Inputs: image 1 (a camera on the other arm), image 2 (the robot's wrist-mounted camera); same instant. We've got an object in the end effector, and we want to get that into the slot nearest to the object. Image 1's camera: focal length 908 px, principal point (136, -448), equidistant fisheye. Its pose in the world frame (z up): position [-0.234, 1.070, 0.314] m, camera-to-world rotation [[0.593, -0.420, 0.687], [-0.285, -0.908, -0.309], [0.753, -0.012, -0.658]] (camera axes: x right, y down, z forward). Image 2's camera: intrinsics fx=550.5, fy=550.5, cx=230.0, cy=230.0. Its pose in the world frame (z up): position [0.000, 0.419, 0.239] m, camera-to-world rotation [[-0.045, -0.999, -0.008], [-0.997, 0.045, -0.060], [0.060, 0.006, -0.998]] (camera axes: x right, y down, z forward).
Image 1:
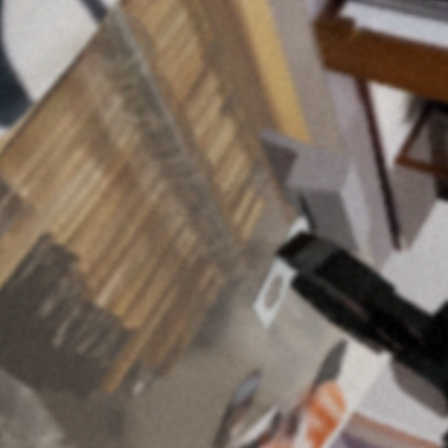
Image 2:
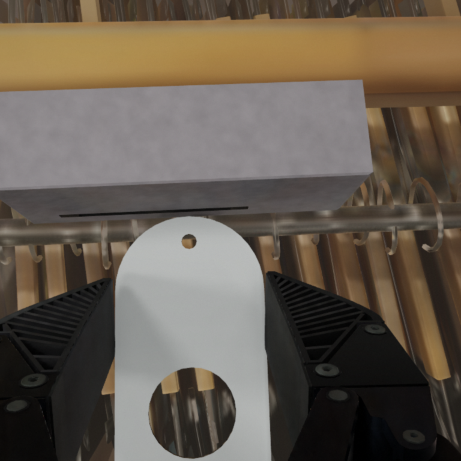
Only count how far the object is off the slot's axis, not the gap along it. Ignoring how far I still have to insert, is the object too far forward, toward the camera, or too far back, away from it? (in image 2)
It's too far back.
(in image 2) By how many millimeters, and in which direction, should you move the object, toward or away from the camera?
2.3 mm toward the camera
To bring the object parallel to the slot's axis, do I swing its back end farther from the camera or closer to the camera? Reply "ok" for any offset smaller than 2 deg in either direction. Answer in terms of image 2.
closer
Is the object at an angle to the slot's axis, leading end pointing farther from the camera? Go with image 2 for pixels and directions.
no
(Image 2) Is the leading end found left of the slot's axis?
no
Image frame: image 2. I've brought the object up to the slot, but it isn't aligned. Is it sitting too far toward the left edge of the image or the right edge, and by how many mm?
The right edge, 11.4 mm
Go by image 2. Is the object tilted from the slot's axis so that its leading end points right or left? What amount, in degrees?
right, 1 deg
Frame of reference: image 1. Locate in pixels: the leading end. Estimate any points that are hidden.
(305, 221)
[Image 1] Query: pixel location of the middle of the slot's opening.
(307, 213)
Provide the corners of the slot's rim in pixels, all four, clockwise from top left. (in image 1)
(299, 198), (303, 198), (315, 228), (311, 227)
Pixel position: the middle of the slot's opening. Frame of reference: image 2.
(154, 212)
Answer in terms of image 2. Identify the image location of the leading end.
(188, 216)
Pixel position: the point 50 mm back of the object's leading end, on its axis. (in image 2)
(191, 365)
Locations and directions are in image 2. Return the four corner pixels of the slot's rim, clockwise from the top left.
(76, 214), (231, 207), (230, 209), (78, 216)
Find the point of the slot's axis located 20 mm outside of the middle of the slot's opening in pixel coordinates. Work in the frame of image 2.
(156, 270)
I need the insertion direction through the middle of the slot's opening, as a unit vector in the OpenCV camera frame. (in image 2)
[-0.06, -0.98, 0.21]
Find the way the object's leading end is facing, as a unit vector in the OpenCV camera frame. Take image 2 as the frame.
[-0.03, -0.99, 0.17]
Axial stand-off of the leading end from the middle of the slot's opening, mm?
1.4 mm
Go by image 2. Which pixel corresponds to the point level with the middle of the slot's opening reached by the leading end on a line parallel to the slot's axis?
(188, 212)
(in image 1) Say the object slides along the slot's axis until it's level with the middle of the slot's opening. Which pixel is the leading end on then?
(306, 219)
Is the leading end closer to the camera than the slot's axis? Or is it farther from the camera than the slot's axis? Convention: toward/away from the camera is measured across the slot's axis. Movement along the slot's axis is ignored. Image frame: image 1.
farther
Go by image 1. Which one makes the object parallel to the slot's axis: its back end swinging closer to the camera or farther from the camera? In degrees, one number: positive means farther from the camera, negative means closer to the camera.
0
